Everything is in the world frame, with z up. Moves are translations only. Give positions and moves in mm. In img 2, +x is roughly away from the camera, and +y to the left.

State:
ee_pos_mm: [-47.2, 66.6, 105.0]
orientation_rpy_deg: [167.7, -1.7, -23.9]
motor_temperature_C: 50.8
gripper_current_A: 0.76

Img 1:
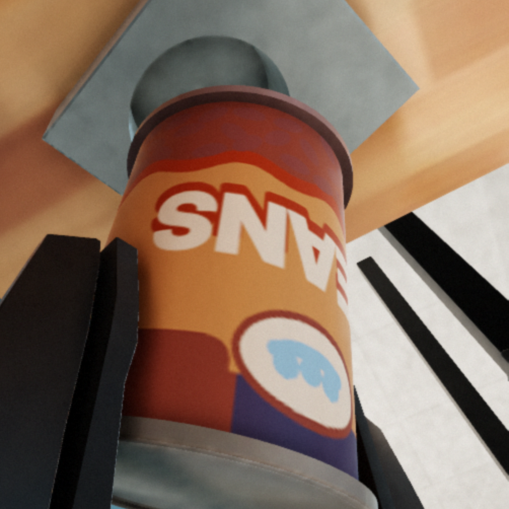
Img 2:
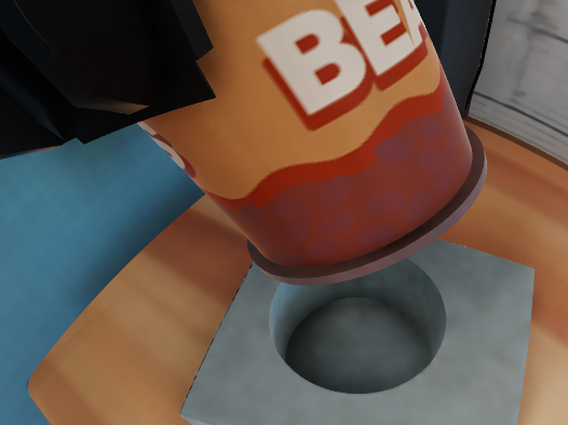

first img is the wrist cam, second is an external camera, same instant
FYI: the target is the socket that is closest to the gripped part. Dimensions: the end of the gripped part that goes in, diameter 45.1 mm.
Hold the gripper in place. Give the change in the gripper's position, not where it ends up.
[0.0, 0.0, 0.0]
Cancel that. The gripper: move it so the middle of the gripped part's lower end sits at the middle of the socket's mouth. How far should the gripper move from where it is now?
[-0.5, 0.2, -40.2]
